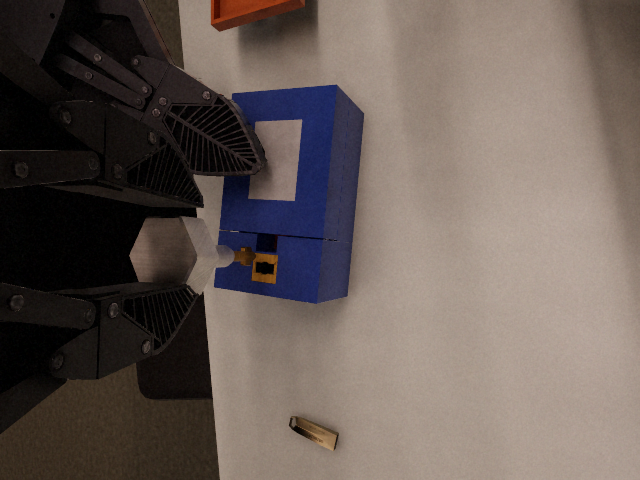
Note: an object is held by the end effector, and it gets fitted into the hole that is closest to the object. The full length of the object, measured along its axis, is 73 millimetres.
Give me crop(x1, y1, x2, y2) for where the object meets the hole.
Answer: crop(210, 190, 310, 290)
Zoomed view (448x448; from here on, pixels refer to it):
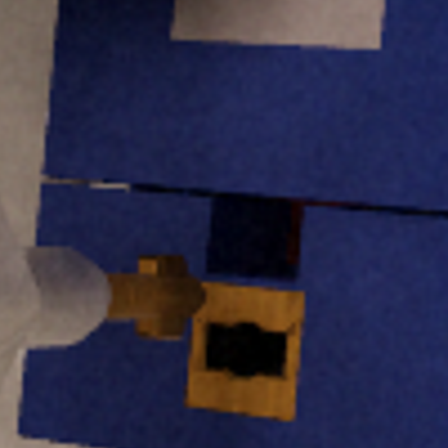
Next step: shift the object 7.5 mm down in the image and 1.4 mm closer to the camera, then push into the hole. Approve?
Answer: Yes. It's already straight, so go ahead.
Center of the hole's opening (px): x=243, y=350
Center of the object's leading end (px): x=197, y=296
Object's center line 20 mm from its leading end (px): x=107, y=296
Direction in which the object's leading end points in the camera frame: [0.42, 0.03, 0.91]
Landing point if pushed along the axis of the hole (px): x=234, y=296
